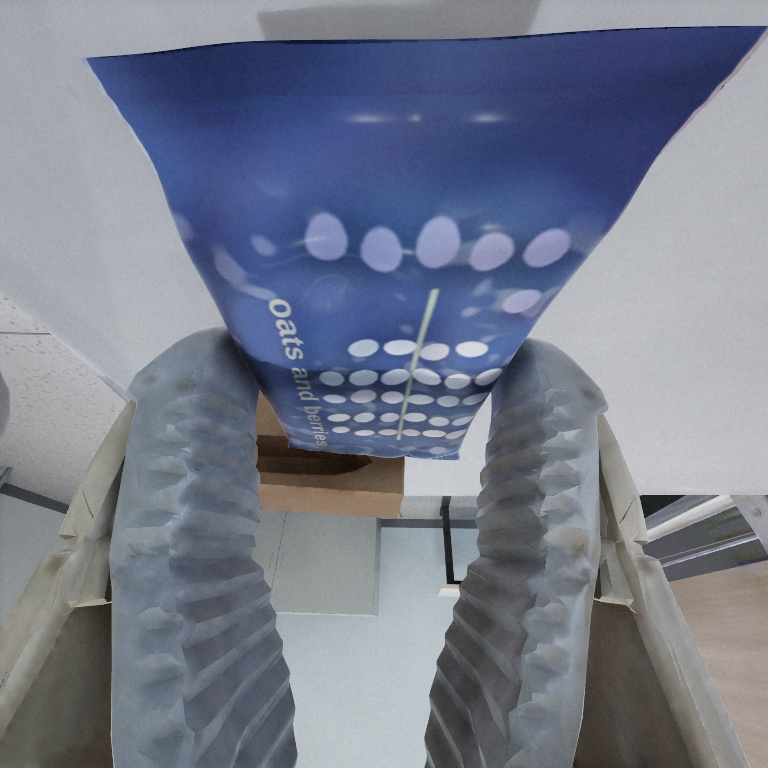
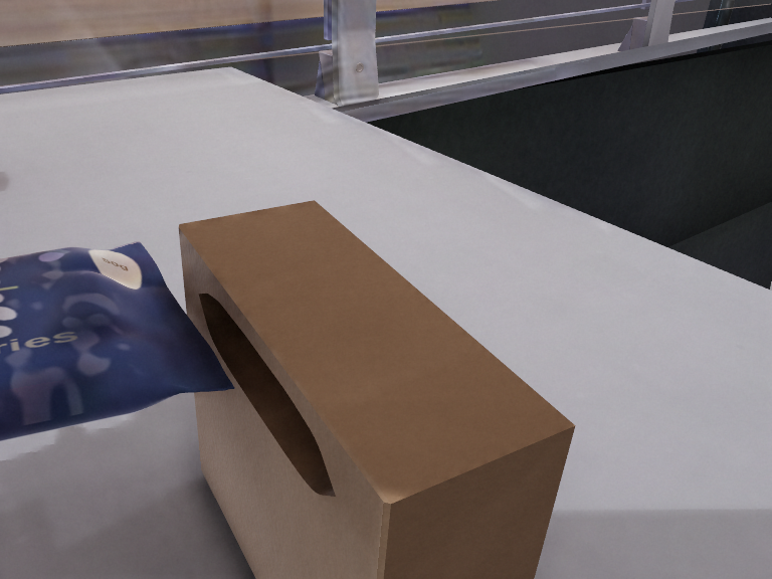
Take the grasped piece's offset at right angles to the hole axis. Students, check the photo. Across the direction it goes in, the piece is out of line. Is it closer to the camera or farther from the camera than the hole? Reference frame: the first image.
Closer

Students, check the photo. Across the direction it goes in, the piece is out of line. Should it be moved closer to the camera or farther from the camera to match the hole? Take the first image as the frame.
Farther

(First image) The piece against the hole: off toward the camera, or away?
toward the camera

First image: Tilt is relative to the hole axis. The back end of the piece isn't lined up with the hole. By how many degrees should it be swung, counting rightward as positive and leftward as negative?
+1.7°

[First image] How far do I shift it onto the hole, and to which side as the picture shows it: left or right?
33.0 mm to the left

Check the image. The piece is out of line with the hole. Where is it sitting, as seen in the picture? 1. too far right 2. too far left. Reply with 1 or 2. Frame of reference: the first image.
1

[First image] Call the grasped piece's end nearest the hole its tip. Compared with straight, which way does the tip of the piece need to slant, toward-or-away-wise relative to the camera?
Toward the camera
